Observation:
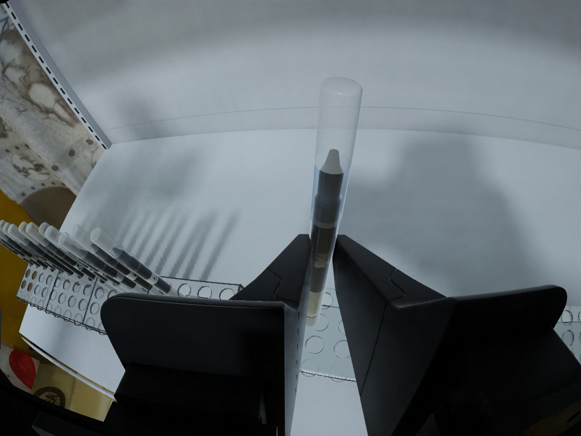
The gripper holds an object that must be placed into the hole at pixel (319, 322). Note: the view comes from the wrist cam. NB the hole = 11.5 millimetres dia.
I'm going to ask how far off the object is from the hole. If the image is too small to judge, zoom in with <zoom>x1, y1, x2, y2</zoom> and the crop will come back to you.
<zoom>260, 280, 360, 380</zoom>
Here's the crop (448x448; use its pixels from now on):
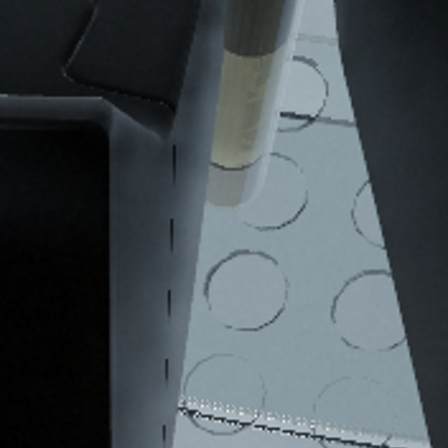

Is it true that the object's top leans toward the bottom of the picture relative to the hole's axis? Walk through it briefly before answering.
Leading end at (225, 176)
30 mm back along its center line: (243, 69)
If it were straight, that would be at (184, 108)
The difference has a component of 37.5 px toward the top of the picture
At about 8.99 px/mm, that's 37.5 / 8.99 = 4.2 mm
Its top leans asin(4.2 / 30) = 8° that way, so its leading end points toward the bottom of the picture
=> no

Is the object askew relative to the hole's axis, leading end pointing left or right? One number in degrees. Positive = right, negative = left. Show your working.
Leading end at (225, 176)
30 mm back along its center line: (243, 69)
If it were straight, that would be at (184, 108)
The difference has a component of 58.4 px right
At about 9.47 px/mm, that's 58.4 / 9.47 = 6.2 mm
Its top leans asin(6.2 / 30) = 12° that way, so its leading end points left
=> -12

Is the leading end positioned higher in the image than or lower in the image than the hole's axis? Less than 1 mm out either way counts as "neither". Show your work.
Leading end at (225, 176), hole at (267, 190)
Gap along the axis ≈ 32.2 mm
Pushed straight in, it lands at (257, 227)
Its miss has a component of 36.8 px toward the bottom of the picture
Scale that way ≈ 6.52 px/mm
Offset = 36.8 / 6.52 = 5.6 mm
=> lower

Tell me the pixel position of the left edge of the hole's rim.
(227, 192)

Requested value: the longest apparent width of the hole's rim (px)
79 px

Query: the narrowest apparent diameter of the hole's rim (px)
74 px

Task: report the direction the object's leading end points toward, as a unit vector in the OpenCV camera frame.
[0.00, 0.66, 0.75]
